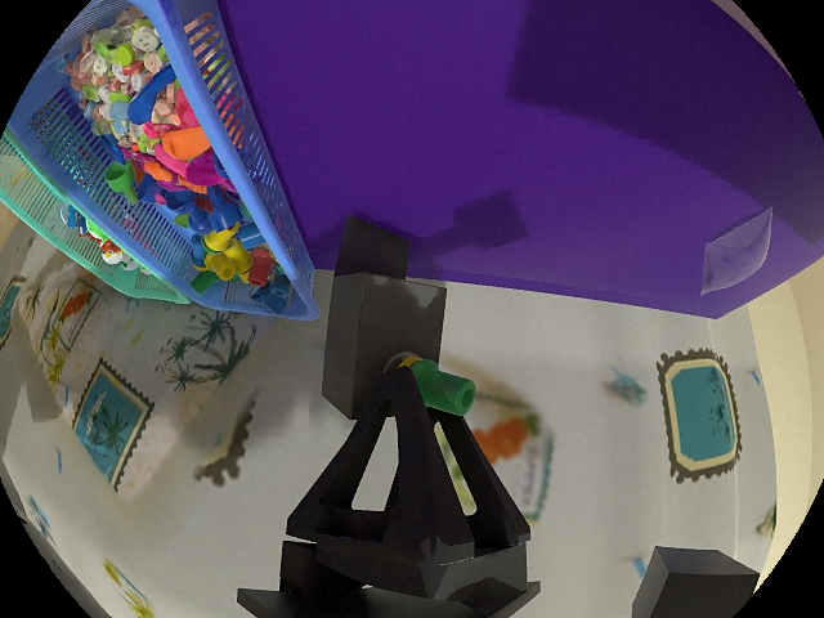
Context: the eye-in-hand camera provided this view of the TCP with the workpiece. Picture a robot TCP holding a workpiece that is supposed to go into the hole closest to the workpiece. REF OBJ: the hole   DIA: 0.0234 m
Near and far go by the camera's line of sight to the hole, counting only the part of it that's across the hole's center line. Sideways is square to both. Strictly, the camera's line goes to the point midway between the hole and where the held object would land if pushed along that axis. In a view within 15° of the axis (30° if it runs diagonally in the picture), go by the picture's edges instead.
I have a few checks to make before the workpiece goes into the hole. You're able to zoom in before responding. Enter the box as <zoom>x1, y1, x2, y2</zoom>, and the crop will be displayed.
<zoom>300, 290, 480, 470</zoom>
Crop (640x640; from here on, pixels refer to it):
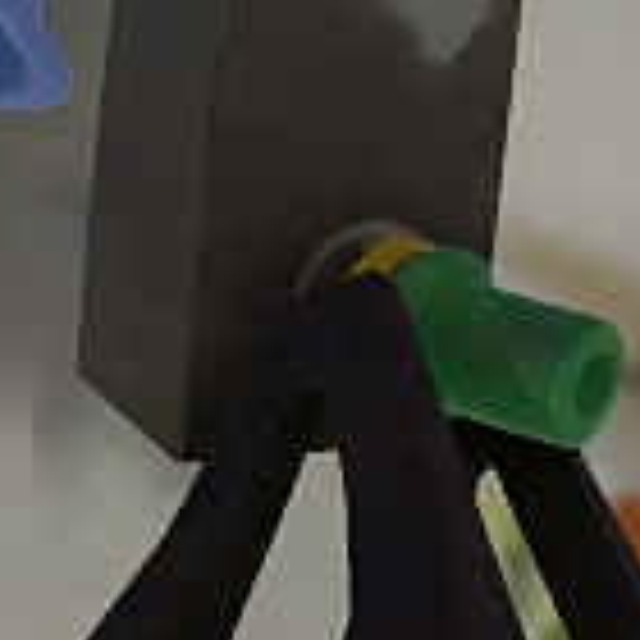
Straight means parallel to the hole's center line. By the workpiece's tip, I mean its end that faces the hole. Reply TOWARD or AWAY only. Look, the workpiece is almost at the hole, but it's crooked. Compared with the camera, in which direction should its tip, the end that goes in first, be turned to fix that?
AWAY
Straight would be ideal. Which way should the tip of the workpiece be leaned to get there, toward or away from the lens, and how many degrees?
Away from the lens, 14.7°
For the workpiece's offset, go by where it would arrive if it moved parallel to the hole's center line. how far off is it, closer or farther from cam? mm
closer, 6 mm
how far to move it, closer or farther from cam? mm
farther, 6 mm
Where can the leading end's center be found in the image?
(385, 321)
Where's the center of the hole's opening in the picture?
(371, 313)
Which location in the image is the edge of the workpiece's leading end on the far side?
(432, 341)
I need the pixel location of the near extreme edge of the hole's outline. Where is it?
(306, 286)
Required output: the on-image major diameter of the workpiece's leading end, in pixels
172
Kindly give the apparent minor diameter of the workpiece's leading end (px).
107
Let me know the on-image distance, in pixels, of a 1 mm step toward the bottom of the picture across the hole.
7.0
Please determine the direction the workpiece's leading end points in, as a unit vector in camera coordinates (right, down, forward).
[-0.75, -0.10, 0.65]
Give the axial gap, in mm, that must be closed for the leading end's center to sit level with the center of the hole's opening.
12 mm
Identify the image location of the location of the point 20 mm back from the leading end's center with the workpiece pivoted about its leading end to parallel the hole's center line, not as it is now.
(483, 360)
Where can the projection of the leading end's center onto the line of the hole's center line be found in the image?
(419, 333)
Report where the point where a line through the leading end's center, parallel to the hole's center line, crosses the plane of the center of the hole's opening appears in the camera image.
(337, 301)
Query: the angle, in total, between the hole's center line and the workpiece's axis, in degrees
15.0
